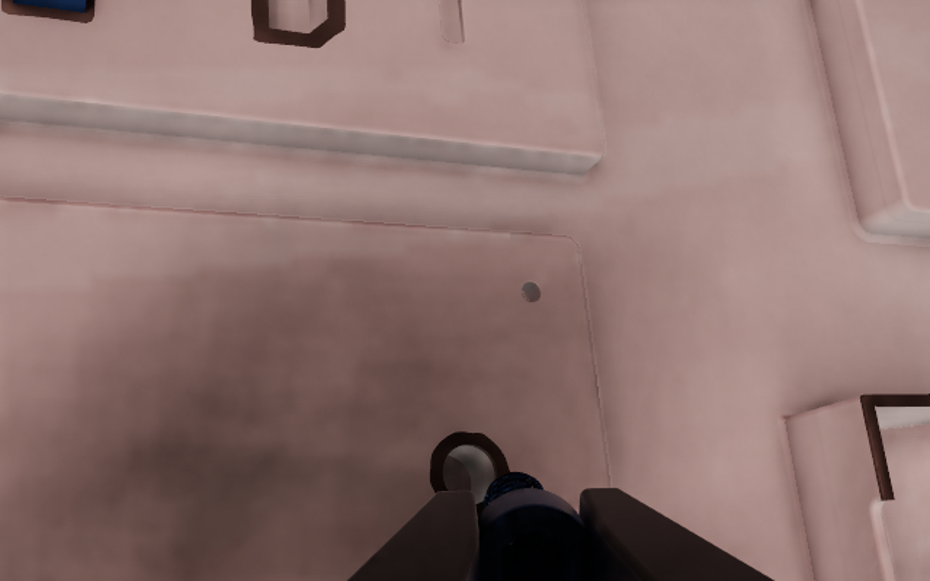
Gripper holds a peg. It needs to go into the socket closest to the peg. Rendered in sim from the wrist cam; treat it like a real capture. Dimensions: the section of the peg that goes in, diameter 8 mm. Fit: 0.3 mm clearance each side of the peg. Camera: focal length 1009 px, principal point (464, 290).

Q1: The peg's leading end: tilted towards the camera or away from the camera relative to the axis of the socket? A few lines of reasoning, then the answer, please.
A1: Leading end at (515, 502)
20 mm back along its center line: (528, 545)
If it were straight, that would be at (593, 479)
The difference has a component of 71.5 px towards the camera
At about 8.05 px/mm, that's 71.5 / 8.05 = 8.9 mm
Its rear end leans asin(8.9 / 20) = 26° that way, so its leading end points away from the camera
Final answer: Away

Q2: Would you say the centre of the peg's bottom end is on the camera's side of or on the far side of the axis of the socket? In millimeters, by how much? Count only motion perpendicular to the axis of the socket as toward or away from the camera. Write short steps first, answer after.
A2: Leading end at (515, 502), socket at (470, 474)
Gap along the axis ≈ 20.1 mm
Pushed straight in, it lands at (455, 520)
Its miss has a component of 28.7 px towards the camera
Scale that way ≈ 6.27 px/mm
Offset = 28.7 / 6.27 = 4.6 mm
Final answer: 4.6 mm to the camera's side

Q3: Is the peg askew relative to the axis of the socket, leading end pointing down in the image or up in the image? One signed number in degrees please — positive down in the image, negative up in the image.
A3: -12

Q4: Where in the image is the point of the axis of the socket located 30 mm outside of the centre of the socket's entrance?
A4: (567, 436)
